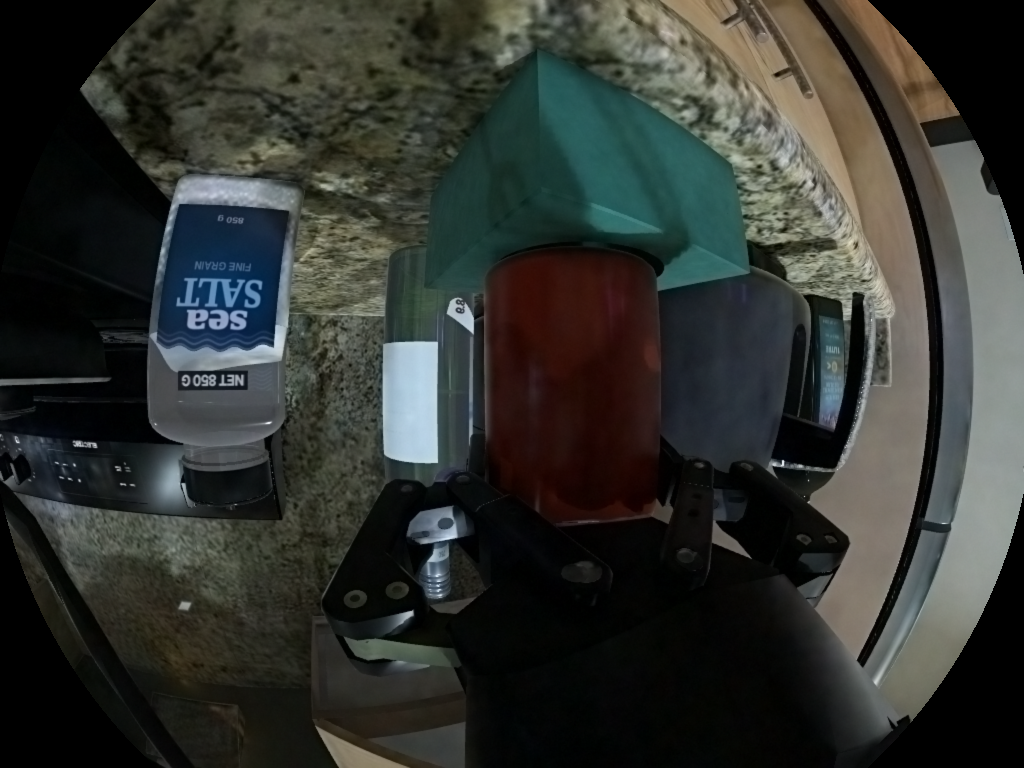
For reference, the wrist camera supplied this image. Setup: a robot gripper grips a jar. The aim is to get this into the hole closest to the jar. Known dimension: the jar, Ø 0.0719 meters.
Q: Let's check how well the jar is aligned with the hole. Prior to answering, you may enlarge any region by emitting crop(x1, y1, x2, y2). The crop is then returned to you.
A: crop(400, 160, 840, 600)
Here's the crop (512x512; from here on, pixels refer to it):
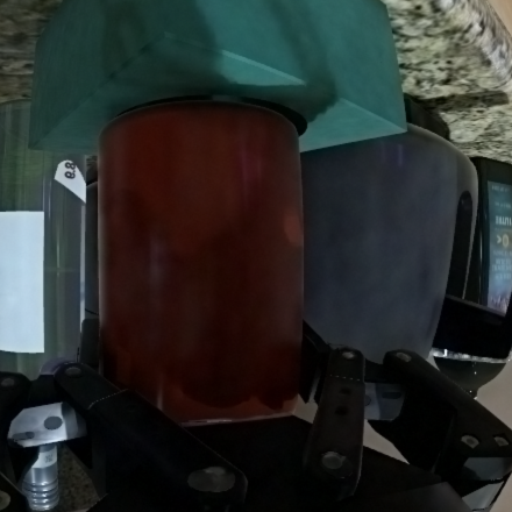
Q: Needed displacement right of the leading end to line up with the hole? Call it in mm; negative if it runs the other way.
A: 4
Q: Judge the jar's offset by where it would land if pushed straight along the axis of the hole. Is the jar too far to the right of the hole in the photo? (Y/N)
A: N
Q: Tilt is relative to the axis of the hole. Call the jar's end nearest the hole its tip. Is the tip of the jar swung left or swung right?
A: It's swung left.
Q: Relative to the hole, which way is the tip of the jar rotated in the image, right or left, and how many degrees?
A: Left, 2 degrees
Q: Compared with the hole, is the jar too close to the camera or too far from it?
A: Too close
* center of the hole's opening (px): x=209, y=129
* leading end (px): x=197, y=130
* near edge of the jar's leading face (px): x=195, y=97
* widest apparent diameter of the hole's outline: 196 px
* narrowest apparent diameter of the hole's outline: 57 px
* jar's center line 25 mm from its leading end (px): x=200, y=198
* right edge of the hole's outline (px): x=304, y=132
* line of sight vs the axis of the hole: 74°
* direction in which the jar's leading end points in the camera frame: [-0.01, -1.00, -0.02]
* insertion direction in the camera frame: [0.01, -1.00, -0.03]
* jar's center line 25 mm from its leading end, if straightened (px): x=198, y=198
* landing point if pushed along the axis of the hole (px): x=197, y=126
